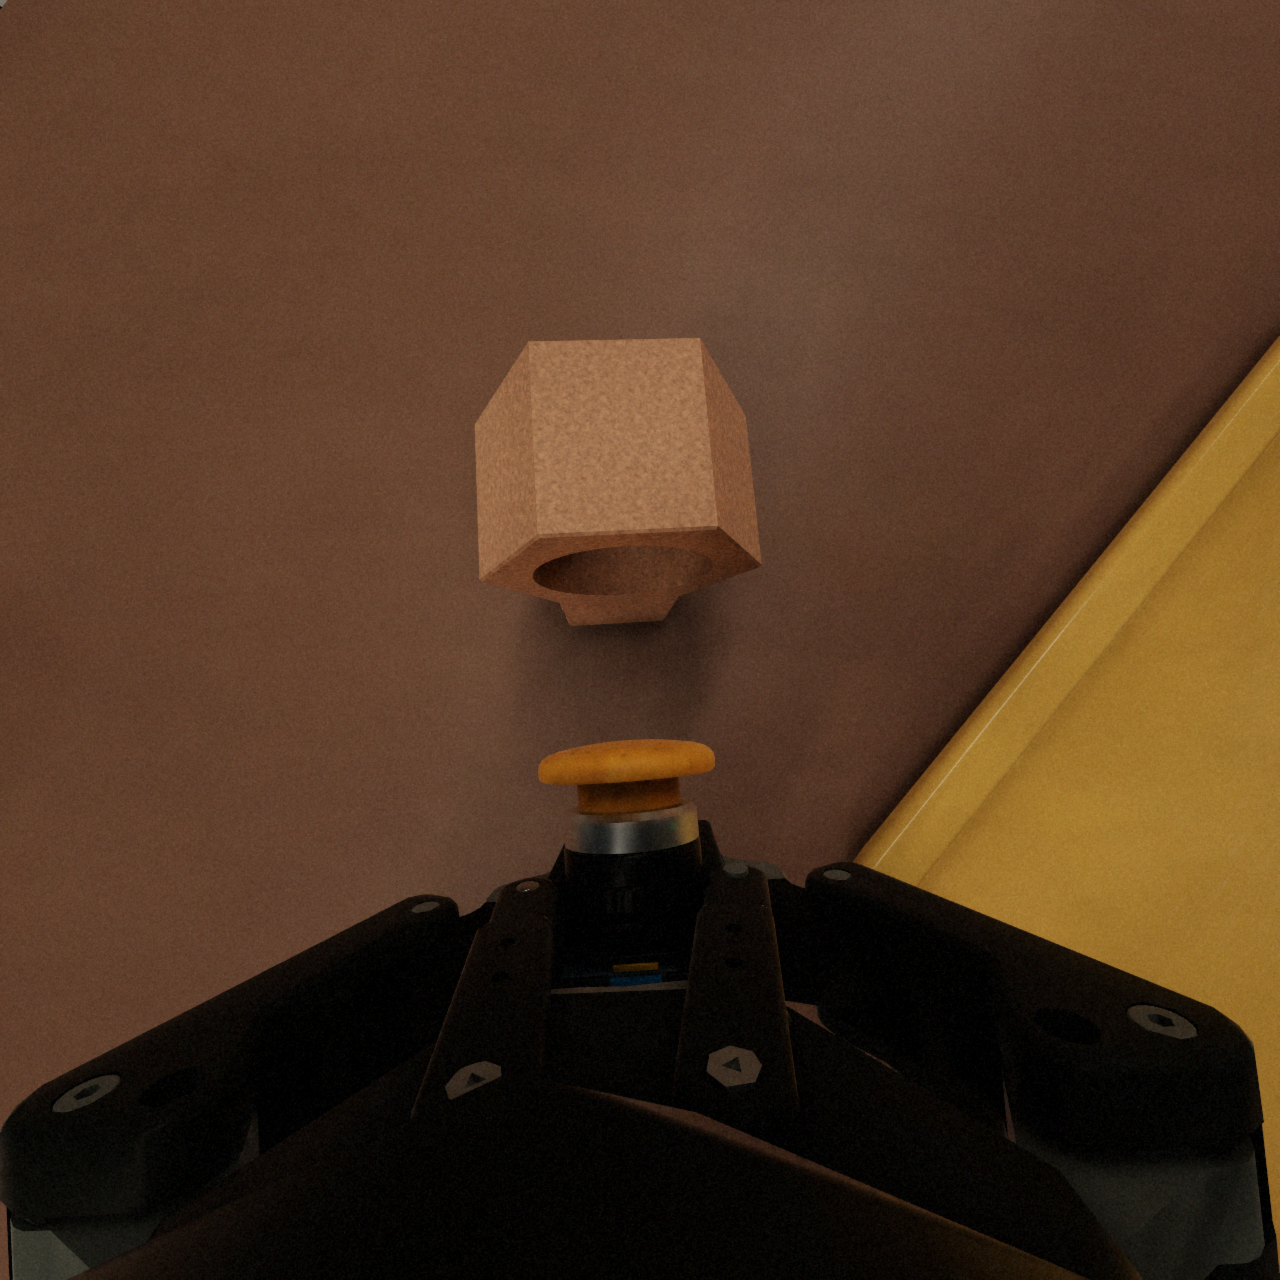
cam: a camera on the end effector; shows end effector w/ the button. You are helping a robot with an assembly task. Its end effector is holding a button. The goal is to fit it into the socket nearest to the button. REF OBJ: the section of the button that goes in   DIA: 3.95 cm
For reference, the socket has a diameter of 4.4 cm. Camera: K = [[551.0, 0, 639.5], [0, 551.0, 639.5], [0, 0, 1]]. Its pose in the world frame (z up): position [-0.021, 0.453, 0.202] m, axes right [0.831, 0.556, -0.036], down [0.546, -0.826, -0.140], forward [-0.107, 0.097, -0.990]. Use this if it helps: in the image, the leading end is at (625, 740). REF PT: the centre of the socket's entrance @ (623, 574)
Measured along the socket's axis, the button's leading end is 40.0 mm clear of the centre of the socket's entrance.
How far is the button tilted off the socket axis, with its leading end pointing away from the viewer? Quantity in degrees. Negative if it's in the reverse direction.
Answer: +1

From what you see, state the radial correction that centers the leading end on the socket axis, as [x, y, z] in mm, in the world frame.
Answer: [1.5, 1.2, -5.0]

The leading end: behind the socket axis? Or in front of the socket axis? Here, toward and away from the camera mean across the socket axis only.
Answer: In front

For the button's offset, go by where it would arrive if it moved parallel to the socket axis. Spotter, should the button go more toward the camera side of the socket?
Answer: No

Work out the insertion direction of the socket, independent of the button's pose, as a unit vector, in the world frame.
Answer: [-0.61, 0.79, 0.00]

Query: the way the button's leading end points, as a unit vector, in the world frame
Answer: [-0.62, 0.79, -0.02]

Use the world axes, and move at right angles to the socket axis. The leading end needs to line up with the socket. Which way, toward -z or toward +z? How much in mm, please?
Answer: -z, 5.0 mm

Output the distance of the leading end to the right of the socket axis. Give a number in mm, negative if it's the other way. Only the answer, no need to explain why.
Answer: -2.2

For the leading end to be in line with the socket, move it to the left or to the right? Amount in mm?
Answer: Right, 2.2 mm
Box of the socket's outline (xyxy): [532, 546, 713, 595]
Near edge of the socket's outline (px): (622, 546)
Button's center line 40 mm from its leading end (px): (638, 928)
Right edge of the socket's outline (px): (712, 568)
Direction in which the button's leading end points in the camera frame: [-0.07, -0.98, 0.16]
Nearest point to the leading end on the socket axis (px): (634, 738)
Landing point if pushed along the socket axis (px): (613, 569)
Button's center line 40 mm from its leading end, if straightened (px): (637, 927)
